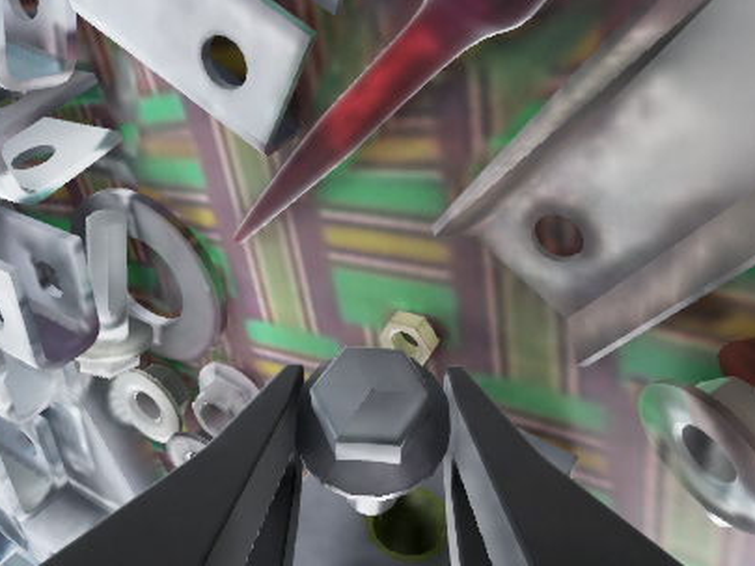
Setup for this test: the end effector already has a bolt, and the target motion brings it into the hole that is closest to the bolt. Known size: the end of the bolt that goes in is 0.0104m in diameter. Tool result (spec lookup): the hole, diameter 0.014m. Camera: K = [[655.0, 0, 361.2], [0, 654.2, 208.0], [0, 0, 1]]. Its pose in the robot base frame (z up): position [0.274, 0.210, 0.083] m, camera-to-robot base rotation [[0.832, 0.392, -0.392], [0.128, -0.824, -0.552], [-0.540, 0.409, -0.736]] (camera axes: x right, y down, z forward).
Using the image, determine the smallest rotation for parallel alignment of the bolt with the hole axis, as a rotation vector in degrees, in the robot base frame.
[-14, -2, 8]
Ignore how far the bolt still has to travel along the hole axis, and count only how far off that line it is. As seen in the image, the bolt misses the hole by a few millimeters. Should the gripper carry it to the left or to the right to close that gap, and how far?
To the right, 7 mm
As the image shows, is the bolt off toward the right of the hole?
No
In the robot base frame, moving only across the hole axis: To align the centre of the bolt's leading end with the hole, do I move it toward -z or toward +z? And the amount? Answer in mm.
-z, 4 mm
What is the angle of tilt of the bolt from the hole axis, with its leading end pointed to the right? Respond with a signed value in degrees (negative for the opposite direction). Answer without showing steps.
0
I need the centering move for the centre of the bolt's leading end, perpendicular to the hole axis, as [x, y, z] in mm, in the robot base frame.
[5.9, 0.9, -3.6]
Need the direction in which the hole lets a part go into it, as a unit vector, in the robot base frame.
[0.15, -0.99, 0.00]
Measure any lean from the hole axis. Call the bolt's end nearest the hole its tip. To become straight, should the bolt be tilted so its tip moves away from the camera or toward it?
It should be tilted so its tip moves toward the camera.
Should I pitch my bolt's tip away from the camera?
No.
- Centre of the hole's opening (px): (408, 521)
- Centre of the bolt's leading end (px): (372, 488)
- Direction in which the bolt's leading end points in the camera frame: [0.01, 0.71, 0.71]
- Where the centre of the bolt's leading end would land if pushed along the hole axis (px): (371, 520)
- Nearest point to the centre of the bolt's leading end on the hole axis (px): (409, 489)
